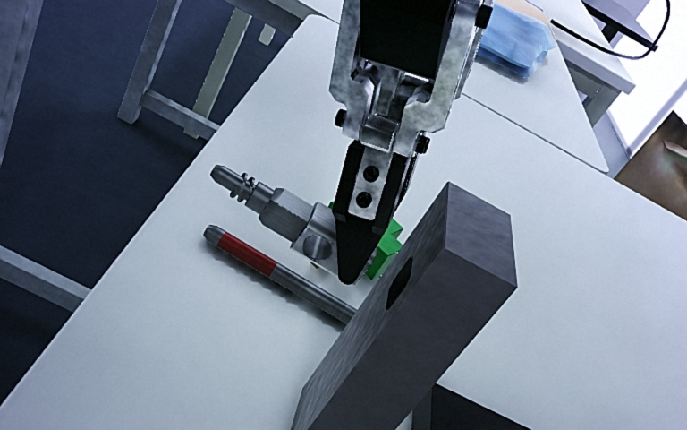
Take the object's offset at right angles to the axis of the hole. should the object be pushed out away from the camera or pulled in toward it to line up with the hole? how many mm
pulled in toward the camera, 14.2 mm
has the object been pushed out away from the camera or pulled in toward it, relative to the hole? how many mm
pushed out away from the camera, 14.2 mm
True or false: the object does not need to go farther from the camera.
True
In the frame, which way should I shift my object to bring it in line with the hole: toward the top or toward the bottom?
bottom
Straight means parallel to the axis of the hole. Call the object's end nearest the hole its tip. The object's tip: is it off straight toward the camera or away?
Away, by 2.6°.
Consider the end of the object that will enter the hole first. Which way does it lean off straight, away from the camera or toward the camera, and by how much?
Away from the camera, 2.6°
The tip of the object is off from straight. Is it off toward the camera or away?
away
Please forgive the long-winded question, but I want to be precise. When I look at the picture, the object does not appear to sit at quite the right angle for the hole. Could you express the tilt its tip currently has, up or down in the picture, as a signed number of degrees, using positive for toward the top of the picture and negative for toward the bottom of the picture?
-3.4°
